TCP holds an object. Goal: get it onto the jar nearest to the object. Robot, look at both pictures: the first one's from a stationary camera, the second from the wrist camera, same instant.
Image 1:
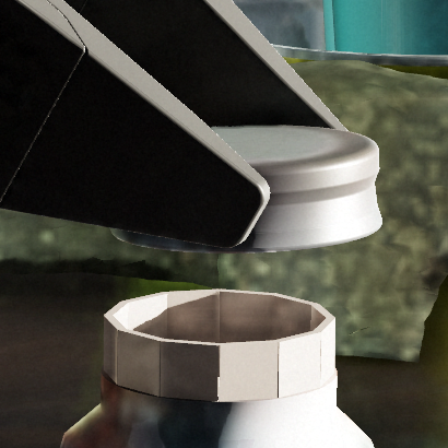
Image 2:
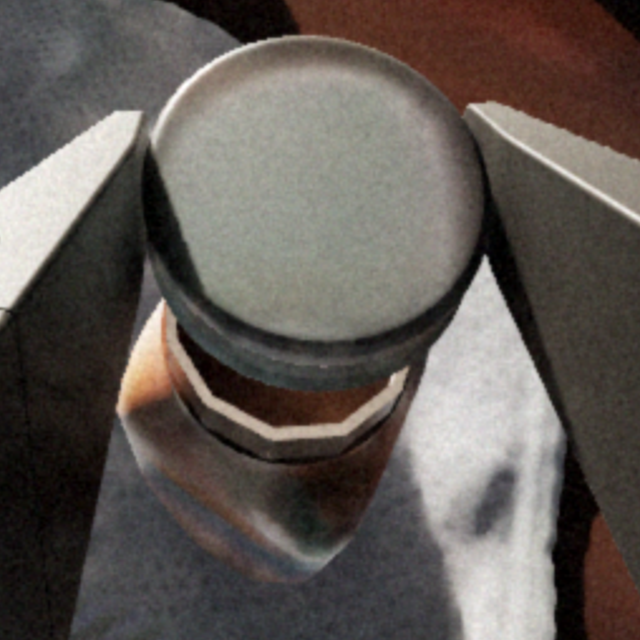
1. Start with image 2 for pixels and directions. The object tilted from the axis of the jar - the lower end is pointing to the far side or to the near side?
far side
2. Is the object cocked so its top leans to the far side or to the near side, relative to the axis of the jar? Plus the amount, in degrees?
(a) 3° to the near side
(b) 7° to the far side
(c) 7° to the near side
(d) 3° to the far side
a
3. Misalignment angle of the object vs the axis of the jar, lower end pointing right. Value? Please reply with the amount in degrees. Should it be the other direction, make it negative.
1
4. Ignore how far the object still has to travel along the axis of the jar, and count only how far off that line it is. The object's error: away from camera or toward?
Away from the camera.
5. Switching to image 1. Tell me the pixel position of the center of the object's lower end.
[246, 228]
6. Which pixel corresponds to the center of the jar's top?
[219, 316]
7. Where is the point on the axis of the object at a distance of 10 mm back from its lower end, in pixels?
[244, 164]
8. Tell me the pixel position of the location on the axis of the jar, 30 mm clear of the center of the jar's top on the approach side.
[222, 128]
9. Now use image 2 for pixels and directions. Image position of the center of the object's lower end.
[307, 218]
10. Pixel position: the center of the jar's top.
[291, 299]
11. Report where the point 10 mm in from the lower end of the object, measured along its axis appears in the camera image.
[313, 182]
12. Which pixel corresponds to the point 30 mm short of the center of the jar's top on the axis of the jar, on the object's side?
[313, 190]
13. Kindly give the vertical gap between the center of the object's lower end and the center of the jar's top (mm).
14.8 mm
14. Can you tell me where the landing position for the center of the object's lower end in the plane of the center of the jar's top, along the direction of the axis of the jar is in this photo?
[297, 268]
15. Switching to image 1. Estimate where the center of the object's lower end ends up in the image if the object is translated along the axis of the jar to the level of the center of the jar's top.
[244, 320]
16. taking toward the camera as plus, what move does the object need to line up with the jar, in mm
-2.5 mm
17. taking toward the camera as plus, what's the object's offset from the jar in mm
+2.5 mm
